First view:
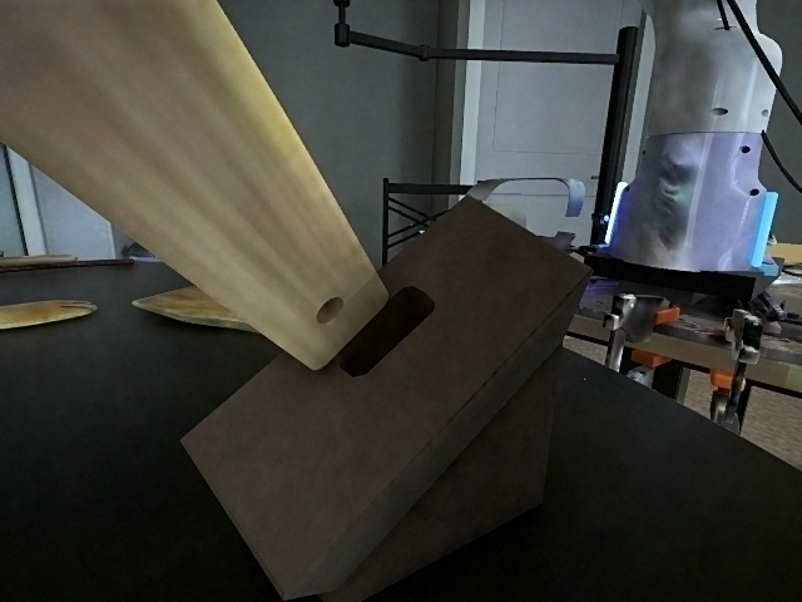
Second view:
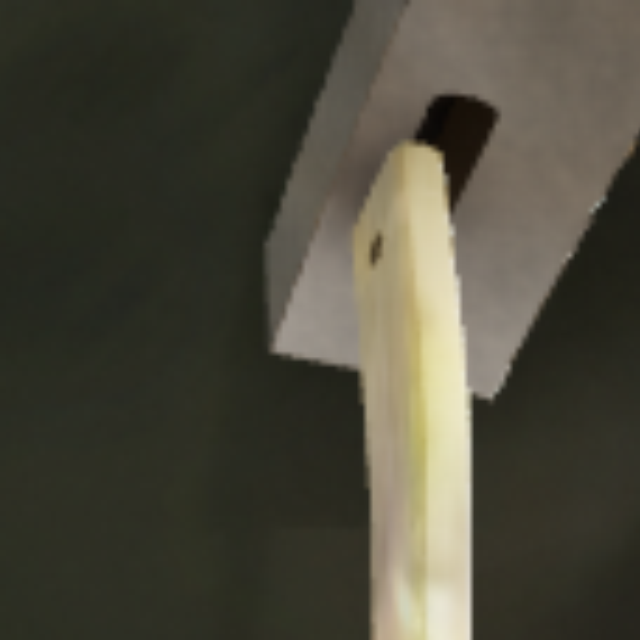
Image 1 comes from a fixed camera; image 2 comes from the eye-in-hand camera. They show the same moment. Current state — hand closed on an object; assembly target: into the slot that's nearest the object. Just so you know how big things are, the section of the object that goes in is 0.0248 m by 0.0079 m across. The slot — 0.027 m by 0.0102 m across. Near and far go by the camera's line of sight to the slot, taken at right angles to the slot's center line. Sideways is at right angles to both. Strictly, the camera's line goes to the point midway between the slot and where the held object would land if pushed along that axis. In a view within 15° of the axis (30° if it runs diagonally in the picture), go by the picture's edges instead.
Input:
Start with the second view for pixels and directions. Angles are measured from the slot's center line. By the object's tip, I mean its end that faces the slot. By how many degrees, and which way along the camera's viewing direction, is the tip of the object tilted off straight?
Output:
9.0° toward the camera
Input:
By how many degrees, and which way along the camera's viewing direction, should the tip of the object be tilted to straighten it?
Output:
9.0° away from the camera
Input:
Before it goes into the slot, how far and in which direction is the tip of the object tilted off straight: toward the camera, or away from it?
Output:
9.0° toward the camera
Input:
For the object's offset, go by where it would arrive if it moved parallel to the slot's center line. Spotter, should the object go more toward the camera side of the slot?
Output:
Yes
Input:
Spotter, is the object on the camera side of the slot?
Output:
No
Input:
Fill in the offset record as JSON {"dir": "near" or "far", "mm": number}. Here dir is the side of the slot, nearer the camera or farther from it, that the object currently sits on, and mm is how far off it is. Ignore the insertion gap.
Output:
{"dir": "far", "mm": 3.4}
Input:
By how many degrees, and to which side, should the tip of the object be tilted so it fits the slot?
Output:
2.8° to the left
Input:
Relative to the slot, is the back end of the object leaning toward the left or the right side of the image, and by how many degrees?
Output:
Toward the left side, 2.8 degrees
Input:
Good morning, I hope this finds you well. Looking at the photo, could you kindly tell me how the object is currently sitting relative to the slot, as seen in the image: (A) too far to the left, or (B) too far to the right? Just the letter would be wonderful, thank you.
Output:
A
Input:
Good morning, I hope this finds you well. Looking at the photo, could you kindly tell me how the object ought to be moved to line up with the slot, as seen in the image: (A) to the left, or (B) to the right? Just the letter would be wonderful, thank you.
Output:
B
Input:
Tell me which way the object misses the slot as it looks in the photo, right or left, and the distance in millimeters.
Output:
Left, 7.2 millimeters
